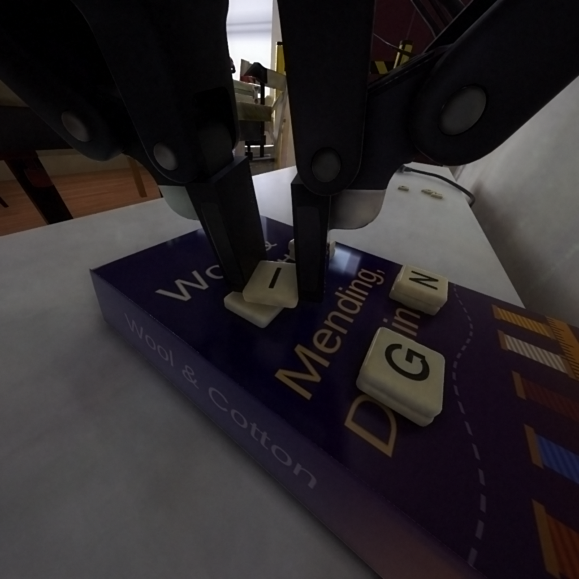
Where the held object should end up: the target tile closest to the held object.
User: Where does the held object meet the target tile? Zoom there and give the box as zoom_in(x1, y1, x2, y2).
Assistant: zoom_in(200, 220, 360, 380)
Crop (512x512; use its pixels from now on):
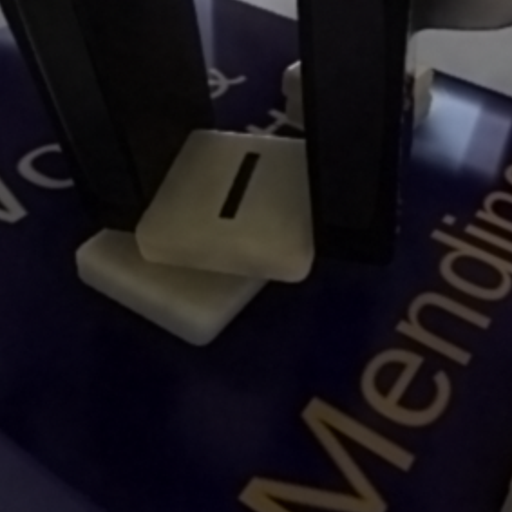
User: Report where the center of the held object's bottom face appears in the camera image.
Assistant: (244, 211)
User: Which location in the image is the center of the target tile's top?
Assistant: (187, 239)
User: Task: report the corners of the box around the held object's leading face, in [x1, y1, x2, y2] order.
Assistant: [137, 151, 339, 286]
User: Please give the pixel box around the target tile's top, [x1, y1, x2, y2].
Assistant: [67, 173, 297, 325]
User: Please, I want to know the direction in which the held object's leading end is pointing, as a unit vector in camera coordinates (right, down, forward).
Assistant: [0.06, 0.70, 0.71]
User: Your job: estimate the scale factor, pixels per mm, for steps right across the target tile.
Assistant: 8.4
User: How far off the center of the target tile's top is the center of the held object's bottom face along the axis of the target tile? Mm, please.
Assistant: 4 mm
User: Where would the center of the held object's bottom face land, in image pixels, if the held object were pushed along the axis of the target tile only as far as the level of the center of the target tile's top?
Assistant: (242, 237)
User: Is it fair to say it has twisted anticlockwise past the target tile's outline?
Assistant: Yes
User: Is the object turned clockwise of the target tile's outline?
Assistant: No.
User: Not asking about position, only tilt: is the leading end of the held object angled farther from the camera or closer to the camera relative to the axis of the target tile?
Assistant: Farther
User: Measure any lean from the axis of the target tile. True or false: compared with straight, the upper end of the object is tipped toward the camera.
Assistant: True
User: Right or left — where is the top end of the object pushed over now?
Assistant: It is pushed over to the left.
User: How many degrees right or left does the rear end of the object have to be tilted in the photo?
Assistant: 9.4° right.
